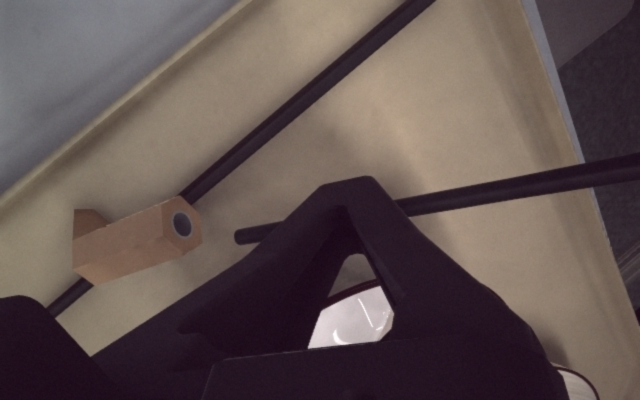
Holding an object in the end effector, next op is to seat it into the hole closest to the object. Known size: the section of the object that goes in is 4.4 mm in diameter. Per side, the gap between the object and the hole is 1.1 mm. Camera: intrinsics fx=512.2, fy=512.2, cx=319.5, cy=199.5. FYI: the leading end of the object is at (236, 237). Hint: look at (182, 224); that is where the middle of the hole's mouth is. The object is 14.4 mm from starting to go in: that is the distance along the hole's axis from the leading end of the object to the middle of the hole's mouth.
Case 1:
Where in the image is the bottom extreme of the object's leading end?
(238, 246)

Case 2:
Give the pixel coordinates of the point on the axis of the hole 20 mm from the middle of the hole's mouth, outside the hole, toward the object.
(240, 202)

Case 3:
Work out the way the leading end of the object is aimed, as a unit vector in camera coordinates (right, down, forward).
[-0.94, 0.18, 0.29]

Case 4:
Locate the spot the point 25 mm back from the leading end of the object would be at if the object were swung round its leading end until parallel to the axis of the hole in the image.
(318, 209)

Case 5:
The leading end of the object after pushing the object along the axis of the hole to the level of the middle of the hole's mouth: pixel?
(195, 252)

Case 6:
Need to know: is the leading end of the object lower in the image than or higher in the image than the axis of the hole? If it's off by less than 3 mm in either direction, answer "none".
Lower

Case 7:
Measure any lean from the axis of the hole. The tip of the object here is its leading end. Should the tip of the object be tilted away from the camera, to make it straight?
Yes

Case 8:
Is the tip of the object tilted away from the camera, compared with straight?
No

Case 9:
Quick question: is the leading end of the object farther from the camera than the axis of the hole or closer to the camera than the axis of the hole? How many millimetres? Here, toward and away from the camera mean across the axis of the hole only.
0.9 mm farther

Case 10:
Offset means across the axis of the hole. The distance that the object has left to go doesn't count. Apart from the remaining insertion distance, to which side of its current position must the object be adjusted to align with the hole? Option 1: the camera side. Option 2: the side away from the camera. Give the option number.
1

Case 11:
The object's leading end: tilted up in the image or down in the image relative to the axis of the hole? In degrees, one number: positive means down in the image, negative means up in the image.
-8

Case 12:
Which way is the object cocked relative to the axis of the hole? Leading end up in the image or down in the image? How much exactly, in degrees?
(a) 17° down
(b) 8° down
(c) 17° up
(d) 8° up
d
